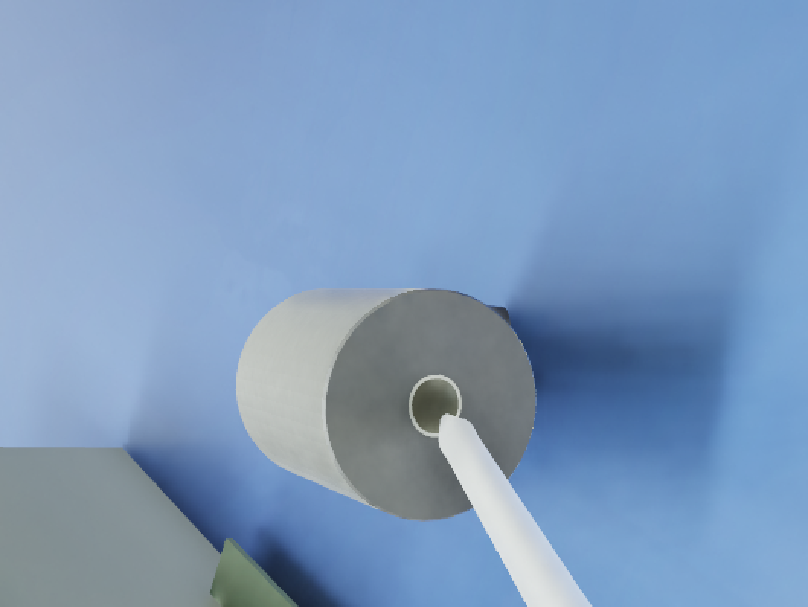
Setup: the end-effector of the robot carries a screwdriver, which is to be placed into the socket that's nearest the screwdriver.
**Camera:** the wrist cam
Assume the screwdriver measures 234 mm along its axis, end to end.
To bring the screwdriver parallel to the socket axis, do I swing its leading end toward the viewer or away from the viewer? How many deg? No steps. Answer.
Toward, 14 degrees
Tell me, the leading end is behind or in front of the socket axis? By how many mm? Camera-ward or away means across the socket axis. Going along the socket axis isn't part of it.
Behind, 1.3 mm
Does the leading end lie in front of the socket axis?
No
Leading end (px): (446, 420)
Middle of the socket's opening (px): (435, 405)
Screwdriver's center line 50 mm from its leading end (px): (508, 537)
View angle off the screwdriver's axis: 18 degrees
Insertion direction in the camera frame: [-0.49, -0.08, 0.87]
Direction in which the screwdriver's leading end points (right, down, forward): [-0.22, -0.25, 0.94]
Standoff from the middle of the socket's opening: 2.4 mm
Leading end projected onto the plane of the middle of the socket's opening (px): (440, 419)
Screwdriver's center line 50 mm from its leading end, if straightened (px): (622, 461)
